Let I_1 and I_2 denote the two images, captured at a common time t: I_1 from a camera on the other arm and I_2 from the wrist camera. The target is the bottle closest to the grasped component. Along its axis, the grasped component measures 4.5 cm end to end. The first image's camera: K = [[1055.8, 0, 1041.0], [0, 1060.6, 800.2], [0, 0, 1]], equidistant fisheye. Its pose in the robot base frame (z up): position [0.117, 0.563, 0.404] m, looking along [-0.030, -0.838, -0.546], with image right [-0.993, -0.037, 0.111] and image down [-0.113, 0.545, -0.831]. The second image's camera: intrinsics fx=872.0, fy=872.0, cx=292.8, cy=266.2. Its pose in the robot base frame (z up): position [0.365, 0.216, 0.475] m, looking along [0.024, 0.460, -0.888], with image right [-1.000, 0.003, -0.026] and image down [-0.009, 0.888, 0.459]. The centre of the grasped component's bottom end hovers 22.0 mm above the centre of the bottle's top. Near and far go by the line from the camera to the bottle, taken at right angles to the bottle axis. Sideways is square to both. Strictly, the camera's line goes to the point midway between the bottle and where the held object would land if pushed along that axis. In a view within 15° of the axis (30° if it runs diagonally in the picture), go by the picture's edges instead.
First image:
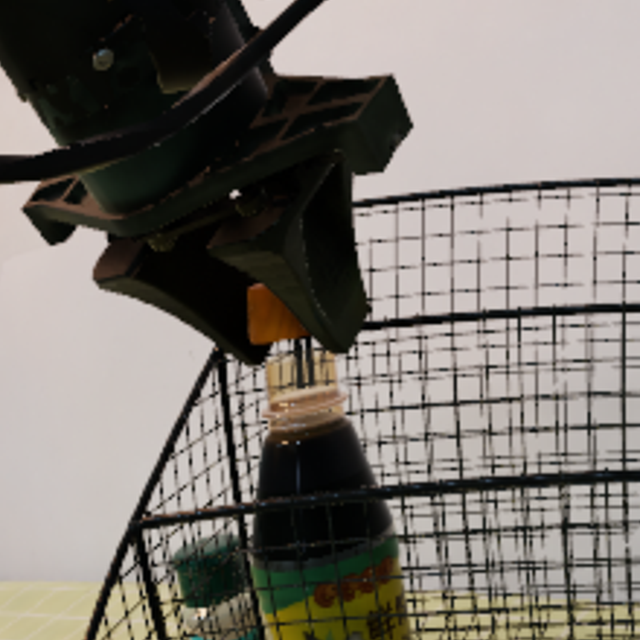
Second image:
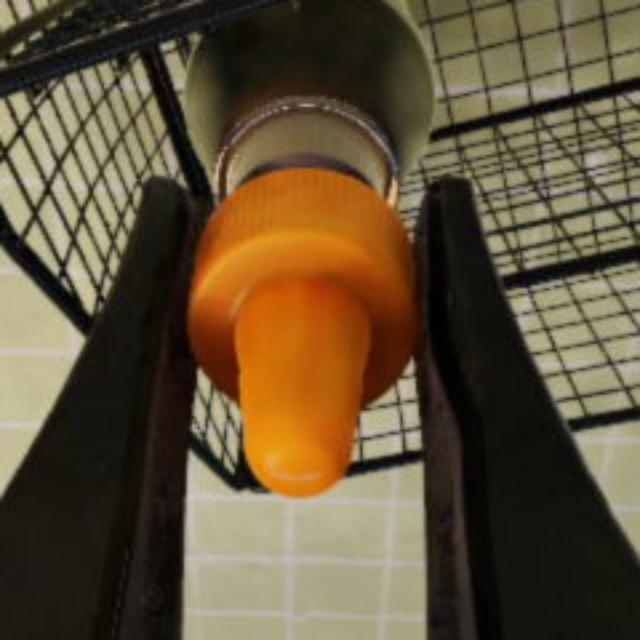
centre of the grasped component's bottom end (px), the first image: [294, 332]
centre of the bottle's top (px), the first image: [303, 395]
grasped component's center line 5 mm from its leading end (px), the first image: [293, 317]
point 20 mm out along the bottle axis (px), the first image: [298, 337]
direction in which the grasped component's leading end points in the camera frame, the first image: [-0.11, 0.82, 0.56]
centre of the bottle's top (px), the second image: [306, 195]
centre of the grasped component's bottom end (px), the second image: [304, 266]
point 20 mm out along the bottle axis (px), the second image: [304, 248]
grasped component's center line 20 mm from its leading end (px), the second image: [302, 341]
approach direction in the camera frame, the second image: [0.03, -0.46, 0.89]
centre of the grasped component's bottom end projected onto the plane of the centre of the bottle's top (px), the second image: [306, 206]
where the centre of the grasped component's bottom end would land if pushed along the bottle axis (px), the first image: [300, 396]

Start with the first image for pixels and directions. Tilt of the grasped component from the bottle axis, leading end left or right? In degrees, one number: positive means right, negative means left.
1

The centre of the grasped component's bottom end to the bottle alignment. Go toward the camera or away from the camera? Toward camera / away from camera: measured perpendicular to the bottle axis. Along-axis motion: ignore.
away

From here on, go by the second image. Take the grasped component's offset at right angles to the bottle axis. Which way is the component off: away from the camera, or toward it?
away
